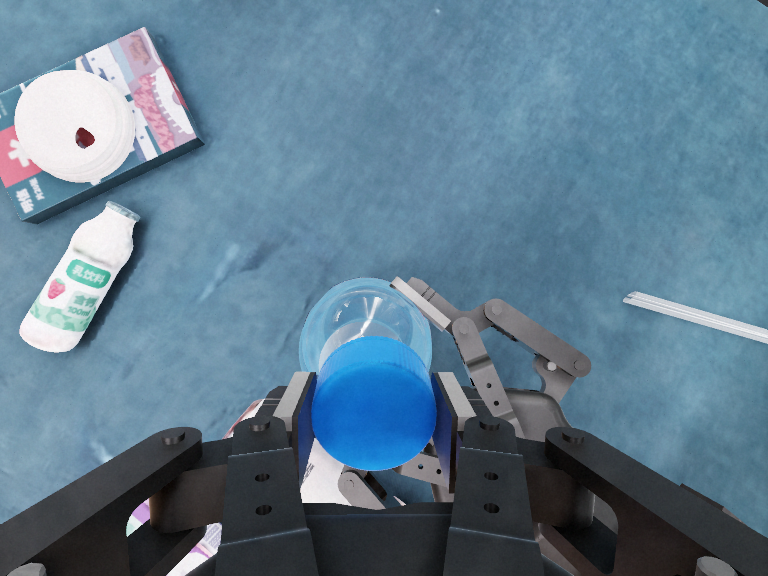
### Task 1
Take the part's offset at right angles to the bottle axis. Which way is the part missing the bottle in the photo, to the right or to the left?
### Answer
It's missing it to the right.
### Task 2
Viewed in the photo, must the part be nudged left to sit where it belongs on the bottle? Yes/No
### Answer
Yes
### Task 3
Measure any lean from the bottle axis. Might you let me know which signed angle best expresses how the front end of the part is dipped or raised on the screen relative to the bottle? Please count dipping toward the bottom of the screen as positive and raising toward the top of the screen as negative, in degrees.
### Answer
-17°
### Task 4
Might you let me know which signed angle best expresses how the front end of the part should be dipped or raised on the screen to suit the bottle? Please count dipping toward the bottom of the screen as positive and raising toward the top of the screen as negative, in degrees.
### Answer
+17°
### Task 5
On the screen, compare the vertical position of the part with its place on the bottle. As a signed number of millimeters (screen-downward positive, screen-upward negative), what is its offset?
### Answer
+6.5 mm
